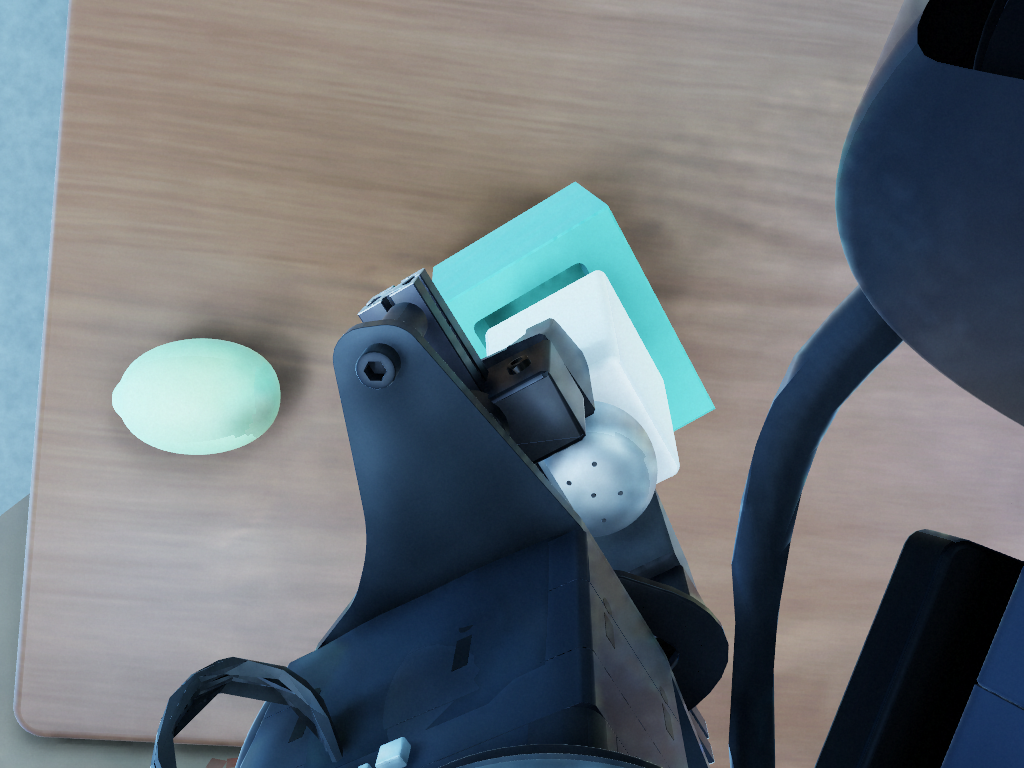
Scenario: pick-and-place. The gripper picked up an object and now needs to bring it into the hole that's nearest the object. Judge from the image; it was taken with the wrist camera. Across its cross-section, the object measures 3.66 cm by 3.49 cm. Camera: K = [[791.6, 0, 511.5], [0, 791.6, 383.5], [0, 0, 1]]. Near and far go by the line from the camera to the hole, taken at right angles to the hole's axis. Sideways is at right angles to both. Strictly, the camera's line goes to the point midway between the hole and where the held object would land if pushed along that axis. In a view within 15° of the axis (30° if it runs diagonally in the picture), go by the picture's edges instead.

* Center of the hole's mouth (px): x=558, y=347
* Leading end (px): x=574, y=357
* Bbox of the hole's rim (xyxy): [470, 259, 643, 429]
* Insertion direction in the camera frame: [-0.08, -0.35, 0.93]
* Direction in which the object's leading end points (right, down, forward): [0.03, -0.36, 0.93]
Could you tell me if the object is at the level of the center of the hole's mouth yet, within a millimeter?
No
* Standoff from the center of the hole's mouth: 17.8 mm
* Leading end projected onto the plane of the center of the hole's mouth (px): x=565, y=337
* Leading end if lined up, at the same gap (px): x=567, y=368
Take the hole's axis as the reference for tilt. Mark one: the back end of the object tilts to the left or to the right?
left
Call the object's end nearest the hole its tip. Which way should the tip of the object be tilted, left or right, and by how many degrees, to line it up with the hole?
Left, 6 degrees
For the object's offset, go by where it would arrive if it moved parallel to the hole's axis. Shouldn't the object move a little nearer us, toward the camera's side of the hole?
No
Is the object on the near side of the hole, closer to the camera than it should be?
Yes
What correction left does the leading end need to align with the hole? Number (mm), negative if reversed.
3.0
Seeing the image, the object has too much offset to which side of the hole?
The right
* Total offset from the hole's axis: 3.5 mm
